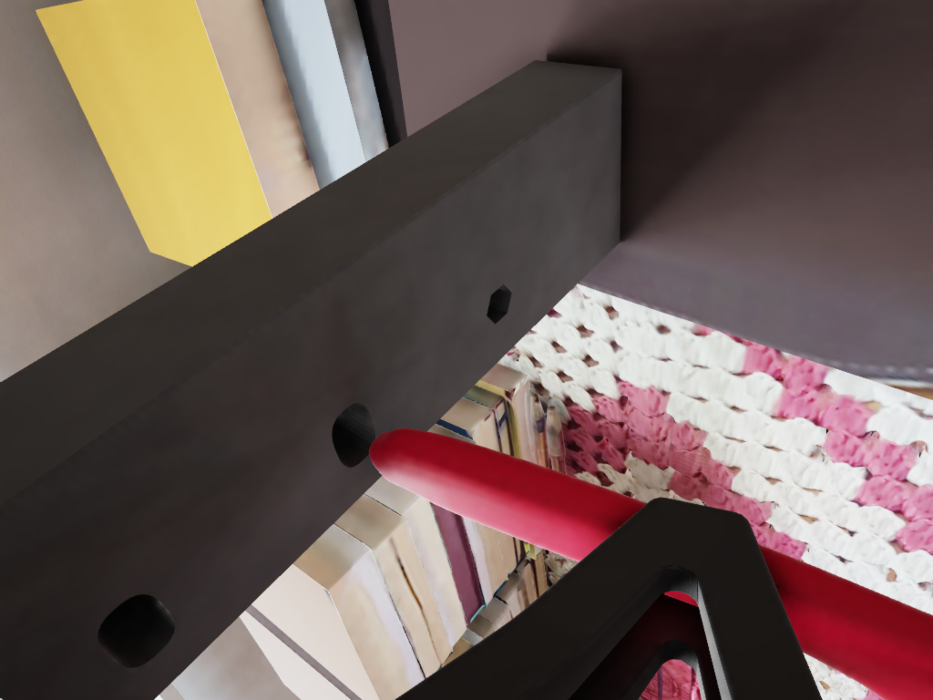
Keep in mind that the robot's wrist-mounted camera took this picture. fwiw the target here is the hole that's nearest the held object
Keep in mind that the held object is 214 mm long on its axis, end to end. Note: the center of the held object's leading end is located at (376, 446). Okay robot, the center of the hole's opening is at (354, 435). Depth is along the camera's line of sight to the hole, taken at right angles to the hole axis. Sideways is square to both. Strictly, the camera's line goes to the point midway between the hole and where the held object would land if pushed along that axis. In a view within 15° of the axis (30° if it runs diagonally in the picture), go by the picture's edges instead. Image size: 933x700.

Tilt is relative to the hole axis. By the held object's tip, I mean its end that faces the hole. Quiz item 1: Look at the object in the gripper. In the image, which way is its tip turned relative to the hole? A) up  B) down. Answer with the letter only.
B
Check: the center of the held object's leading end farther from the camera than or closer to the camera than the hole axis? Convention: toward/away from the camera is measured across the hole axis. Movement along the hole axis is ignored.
closer
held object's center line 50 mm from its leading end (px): (581, 525)
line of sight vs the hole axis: 52 deg
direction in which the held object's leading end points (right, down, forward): [-0.81, -0.20, 0.55]
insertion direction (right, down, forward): [-0.77, -0.33, 0.55]
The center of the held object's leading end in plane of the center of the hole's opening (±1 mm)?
no
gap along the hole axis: 10 mm
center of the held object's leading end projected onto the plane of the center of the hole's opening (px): (346, 429)
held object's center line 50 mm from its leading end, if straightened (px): (571, 560)
